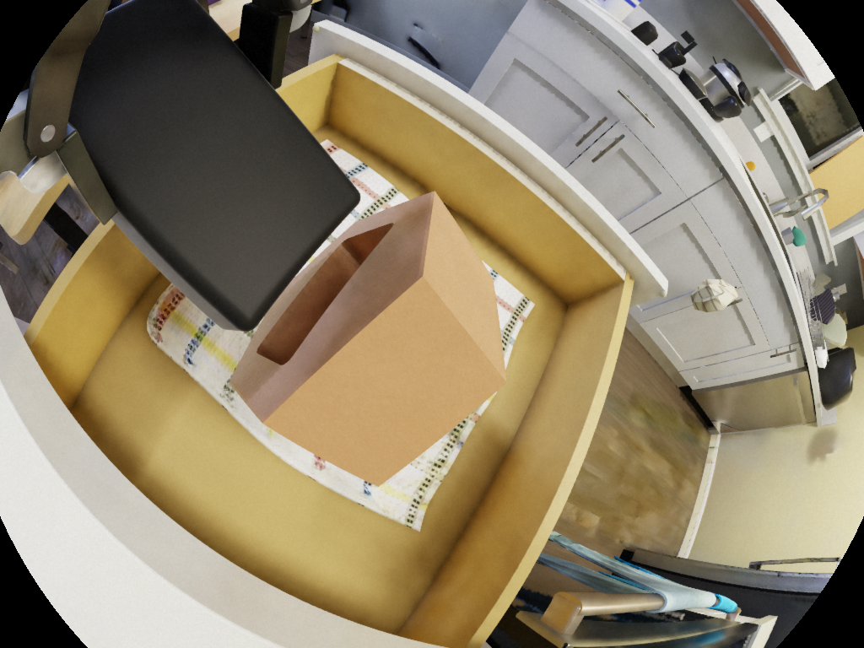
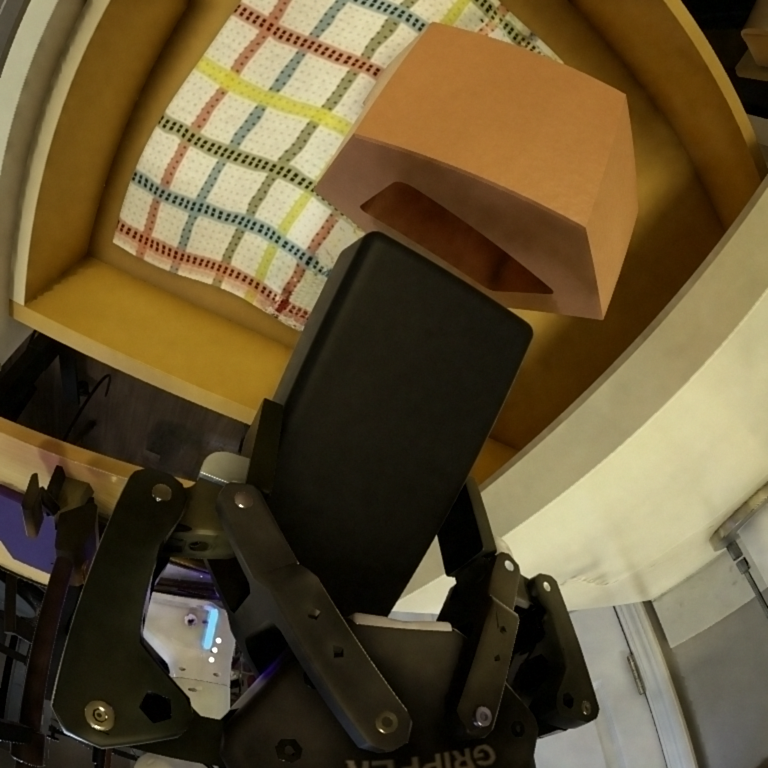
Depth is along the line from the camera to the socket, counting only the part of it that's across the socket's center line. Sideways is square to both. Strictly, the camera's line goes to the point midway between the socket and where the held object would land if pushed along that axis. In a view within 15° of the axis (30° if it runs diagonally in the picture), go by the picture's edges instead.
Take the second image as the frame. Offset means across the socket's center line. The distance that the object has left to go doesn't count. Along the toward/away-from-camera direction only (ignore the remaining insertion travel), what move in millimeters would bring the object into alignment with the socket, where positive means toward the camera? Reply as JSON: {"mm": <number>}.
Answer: {"mm": 2}
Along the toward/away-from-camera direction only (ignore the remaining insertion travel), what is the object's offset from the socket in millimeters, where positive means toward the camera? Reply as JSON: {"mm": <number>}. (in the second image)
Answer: {"mm": -2}
